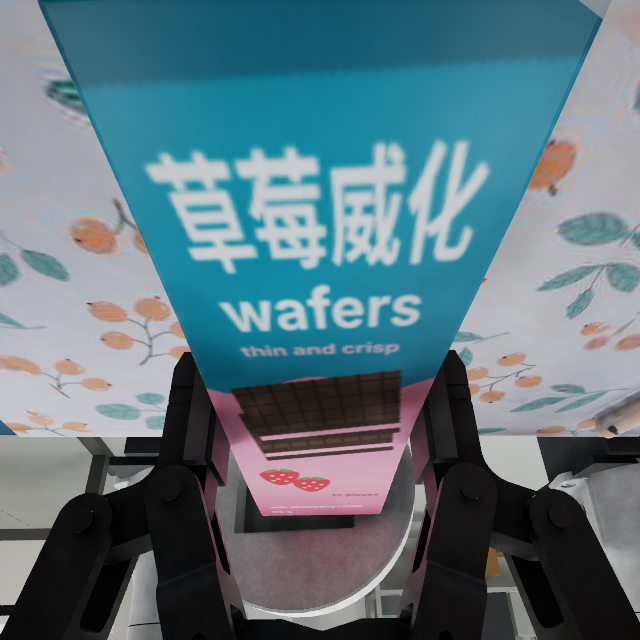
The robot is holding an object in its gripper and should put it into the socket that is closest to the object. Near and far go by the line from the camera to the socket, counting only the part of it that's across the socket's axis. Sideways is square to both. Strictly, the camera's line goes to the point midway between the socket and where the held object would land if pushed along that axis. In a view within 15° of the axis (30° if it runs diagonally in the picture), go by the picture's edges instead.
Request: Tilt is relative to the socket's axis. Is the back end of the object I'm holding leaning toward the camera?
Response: Yes.
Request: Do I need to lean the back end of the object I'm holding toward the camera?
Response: No.
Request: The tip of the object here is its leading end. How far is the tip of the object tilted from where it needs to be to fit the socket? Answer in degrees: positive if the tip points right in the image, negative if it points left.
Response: -6°
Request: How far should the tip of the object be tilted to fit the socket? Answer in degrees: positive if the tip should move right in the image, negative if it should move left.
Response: +6°
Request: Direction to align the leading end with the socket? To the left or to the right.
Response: Left
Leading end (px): (321, 464)
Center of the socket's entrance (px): (294, 477)
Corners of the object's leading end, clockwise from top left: (266, 418), (374, 417), (381, 515), (262, 516)
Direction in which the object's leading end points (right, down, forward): [0.00, 0.54, 0.84]
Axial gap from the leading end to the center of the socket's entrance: 5 mm
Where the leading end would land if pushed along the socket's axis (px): (322, 467)
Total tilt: 7°
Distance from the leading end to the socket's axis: 13 mm
